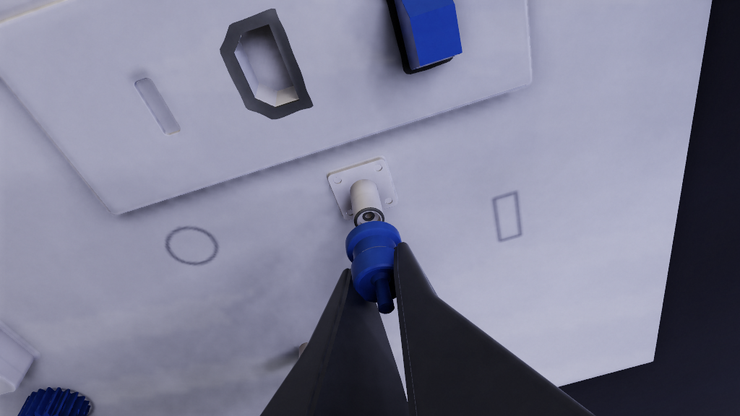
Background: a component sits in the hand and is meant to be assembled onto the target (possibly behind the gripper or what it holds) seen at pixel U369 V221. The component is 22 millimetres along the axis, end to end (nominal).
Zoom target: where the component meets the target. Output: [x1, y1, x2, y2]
[290, 160, 450, 320]
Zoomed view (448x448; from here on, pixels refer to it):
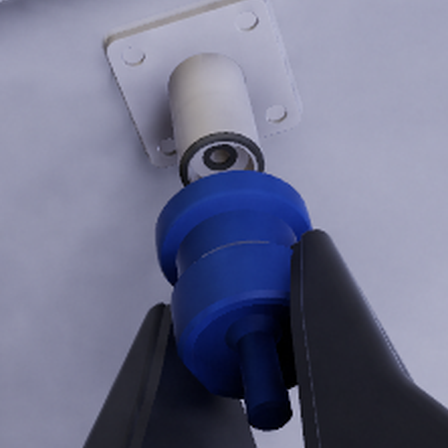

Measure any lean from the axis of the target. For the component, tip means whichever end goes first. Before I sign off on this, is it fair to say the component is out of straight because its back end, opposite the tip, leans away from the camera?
Yes

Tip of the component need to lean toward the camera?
No

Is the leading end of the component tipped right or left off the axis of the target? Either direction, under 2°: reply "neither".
neither

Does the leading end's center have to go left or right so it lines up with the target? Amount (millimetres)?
Right, 0.1 mm

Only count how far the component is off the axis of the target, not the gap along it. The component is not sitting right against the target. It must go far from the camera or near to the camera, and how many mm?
Far from the camera, by 1.9 mm.

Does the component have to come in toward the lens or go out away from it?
out

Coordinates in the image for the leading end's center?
[231, 226]

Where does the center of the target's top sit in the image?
[222, 170]

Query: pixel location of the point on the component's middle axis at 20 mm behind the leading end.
[267, 401]

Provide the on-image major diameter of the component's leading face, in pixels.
155 px

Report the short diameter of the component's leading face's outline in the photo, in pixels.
113 px

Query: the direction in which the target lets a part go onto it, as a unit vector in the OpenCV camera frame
[-0.12, -0.57, 0.81]

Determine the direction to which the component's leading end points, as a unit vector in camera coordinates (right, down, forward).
[-0.13, -0.62, 0.78]

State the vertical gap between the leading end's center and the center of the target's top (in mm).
10.7 mm

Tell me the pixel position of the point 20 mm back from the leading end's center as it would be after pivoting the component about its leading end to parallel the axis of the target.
[263, 391]

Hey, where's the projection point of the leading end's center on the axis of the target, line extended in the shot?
[236, 241]

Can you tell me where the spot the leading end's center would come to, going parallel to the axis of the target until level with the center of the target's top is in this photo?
[218, 155]
